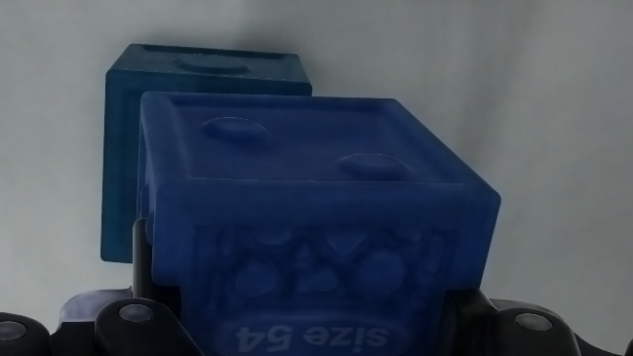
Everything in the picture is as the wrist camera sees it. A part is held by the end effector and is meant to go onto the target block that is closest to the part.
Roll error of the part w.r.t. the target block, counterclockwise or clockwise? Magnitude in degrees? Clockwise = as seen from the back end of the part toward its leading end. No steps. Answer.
0 degrees
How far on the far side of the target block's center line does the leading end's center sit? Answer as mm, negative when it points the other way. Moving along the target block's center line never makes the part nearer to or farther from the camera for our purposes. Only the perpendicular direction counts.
-4.7
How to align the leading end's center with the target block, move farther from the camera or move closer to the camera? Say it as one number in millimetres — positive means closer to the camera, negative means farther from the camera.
-4.7
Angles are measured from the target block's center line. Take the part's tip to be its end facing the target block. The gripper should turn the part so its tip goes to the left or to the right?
So the tip goes to the right.
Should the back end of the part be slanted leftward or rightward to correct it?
It should be slanted leftward.
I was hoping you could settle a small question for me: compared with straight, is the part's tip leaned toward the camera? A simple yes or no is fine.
Yes
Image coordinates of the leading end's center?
x=257, y=212
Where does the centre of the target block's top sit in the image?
x=200, y=178
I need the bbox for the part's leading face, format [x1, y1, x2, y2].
[132, 89, 398, 318]
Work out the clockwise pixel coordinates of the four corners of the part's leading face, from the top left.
x=140, y=89, x=398, y=96, x=358, y=318, x=132, y=314
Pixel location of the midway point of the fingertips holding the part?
x=276, y=261
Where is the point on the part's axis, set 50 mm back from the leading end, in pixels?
x=302, y=331
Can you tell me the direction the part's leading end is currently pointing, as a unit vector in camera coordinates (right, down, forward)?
[-0.03, -0.47, 0.88]
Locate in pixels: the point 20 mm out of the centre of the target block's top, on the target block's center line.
x=198, y=200
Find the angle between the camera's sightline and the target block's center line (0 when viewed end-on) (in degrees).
16 degrees
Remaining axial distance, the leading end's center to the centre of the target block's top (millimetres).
44.9 mm
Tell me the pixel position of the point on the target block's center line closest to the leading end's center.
x=195, y=233
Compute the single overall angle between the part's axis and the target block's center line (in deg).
9 degrees
